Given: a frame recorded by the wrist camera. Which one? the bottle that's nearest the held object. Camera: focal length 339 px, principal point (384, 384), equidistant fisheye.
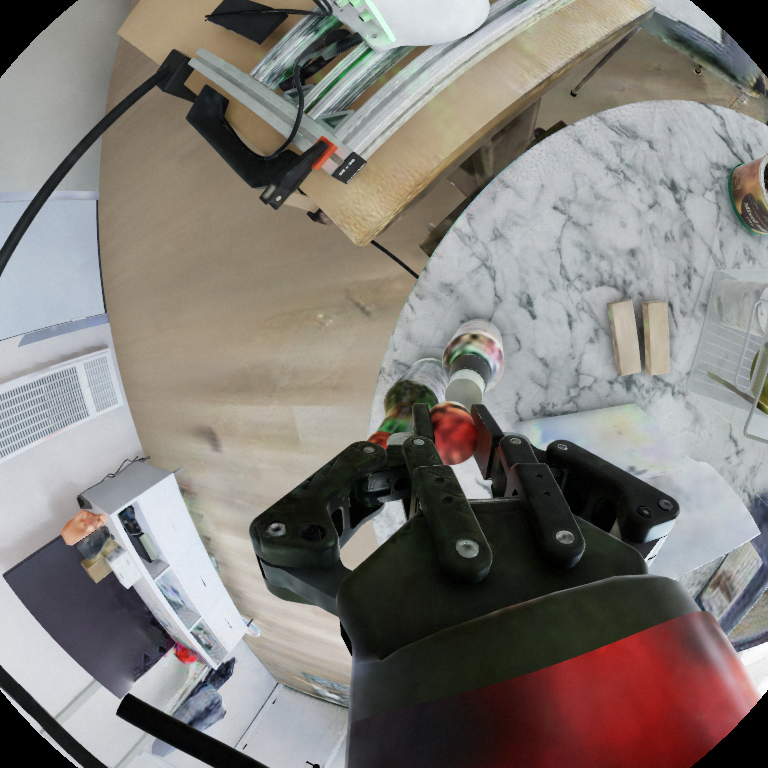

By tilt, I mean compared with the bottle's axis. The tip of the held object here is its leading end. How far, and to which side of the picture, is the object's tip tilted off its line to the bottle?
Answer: 17° to the left
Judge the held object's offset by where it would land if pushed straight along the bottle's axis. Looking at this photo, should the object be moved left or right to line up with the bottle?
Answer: It should be moved right.
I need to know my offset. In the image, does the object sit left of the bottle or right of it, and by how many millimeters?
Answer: Left of it, 4 mm
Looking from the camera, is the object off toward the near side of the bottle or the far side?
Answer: Far side
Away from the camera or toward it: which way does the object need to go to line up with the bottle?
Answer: toward
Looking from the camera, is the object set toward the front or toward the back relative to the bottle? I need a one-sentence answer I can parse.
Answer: It is set toward the back.
